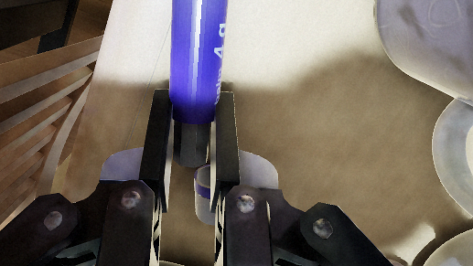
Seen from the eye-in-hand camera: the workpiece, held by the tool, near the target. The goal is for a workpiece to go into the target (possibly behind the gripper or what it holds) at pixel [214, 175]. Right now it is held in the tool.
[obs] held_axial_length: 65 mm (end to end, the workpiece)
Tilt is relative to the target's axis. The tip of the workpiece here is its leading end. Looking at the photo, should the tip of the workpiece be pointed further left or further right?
It should be pointed further right.
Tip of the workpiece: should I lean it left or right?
Right.
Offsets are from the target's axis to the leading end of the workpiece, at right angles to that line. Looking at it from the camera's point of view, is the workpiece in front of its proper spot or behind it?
front
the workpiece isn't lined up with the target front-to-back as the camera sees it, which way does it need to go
back, away from the camera
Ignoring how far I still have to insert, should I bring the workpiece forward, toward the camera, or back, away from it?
I should bring it back.
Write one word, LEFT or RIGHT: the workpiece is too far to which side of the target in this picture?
LEFT
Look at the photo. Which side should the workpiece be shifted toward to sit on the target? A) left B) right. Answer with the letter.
B
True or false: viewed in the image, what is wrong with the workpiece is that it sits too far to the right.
False
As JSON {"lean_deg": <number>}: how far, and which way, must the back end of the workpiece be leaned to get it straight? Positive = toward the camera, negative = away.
{"lean_deg": 4}
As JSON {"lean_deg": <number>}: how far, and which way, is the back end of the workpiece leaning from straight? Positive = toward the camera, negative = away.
{"lean_deg": -4}
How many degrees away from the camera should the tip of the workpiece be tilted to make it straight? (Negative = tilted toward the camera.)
4°
